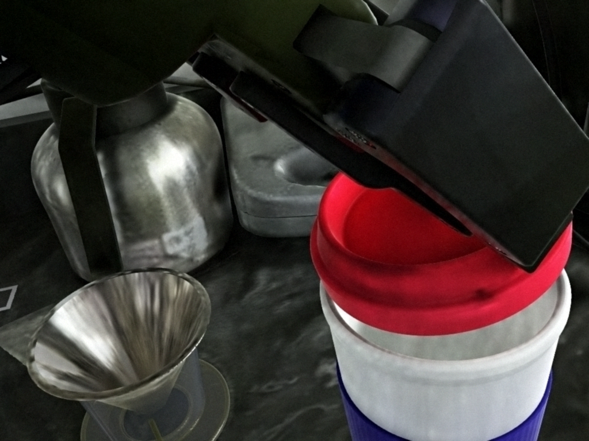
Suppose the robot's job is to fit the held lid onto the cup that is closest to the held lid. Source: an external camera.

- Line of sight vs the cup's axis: 50°
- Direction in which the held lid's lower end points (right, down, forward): [0.30, 0.75, 0.59]
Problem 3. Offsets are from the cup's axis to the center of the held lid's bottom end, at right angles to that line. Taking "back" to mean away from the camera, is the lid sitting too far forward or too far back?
too far back
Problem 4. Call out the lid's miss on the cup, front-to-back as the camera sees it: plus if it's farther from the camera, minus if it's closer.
+6 mm
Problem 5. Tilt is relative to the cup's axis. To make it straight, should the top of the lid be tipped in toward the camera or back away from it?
It should be tipped 6 degrees back away from the camera.
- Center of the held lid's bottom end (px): (436, 238)
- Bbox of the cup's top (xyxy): [319, 209, 570, 368]
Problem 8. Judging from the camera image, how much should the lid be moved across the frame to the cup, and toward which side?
1 mm toward the right
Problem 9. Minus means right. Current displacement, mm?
1 mm
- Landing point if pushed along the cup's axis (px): (436, 265)
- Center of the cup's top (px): (439, 275)
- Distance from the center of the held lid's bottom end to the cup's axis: 6 mm
